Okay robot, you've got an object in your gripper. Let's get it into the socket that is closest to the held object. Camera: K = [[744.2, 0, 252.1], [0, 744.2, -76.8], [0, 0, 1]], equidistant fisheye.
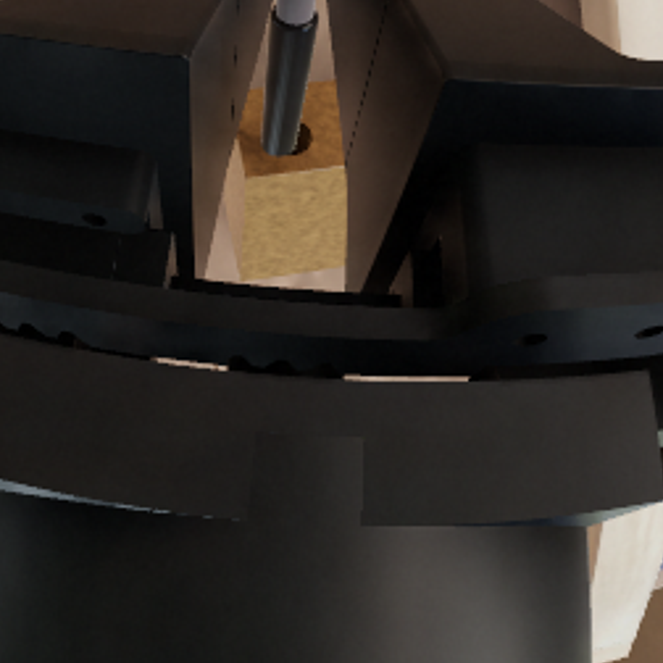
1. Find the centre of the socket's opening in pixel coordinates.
[288, 136]

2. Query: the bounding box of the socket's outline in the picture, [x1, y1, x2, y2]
[263, 118, 312, 156]

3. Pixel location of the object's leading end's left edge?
[260, 144]

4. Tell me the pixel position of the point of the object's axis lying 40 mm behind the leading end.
[293, 24]

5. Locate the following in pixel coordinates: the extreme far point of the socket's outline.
[289, 118]

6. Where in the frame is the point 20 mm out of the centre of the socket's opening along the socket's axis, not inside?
[294, 81]

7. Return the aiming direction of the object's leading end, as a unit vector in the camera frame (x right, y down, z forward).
[-0.05, 0.81, 0.58]

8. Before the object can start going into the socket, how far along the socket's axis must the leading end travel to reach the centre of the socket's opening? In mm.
4 mm

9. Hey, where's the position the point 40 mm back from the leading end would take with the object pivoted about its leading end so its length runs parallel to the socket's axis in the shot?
[290, 20]

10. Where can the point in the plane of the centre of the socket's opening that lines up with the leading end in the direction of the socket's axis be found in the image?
[276, 157]

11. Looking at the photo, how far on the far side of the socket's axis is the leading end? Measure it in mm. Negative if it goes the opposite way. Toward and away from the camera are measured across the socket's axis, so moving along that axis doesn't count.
-7

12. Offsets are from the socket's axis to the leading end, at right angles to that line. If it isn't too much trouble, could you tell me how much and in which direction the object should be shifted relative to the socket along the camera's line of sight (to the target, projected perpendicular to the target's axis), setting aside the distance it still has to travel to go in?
7 mm away from the camera
